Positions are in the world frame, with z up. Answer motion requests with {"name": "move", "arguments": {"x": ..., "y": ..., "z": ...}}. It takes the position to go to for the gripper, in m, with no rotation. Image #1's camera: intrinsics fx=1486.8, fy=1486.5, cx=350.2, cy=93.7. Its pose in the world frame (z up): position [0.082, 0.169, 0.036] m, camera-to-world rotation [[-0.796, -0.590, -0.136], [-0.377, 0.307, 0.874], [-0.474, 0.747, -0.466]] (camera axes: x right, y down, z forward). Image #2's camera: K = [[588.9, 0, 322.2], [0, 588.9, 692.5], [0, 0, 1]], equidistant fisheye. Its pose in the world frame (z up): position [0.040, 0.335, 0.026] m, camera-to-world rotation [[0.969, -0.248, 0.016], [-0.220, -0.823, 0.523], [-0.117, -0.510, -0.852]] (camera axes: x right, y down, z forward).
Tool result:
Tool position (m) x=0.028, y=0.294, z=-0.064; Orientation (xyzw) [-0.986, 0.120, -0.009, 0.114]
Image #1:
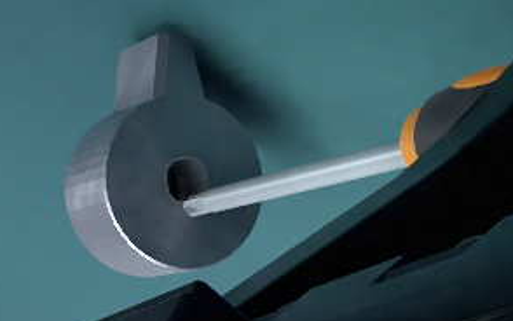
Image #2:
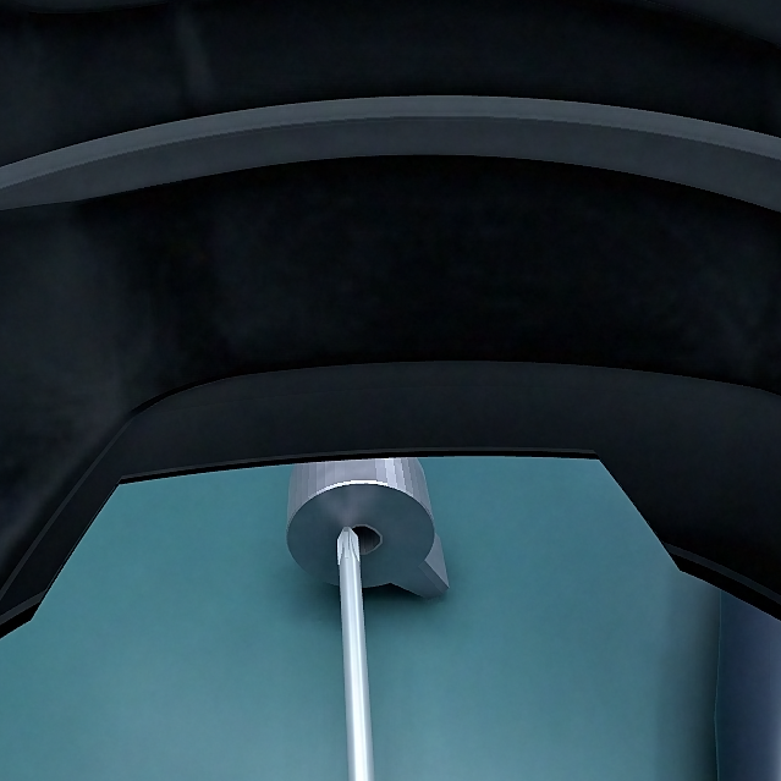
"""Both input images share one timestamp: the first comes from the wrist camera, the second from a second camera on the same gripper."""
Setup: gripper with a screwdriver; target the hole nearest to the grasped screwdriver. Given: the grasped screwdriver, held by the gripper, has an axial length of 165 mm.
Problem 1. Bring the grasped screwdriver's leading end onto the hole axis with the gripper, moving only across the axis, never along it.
{"name": "move", "arguments": {"x": 0.031, "y": 0.293, "z": -0.068}}
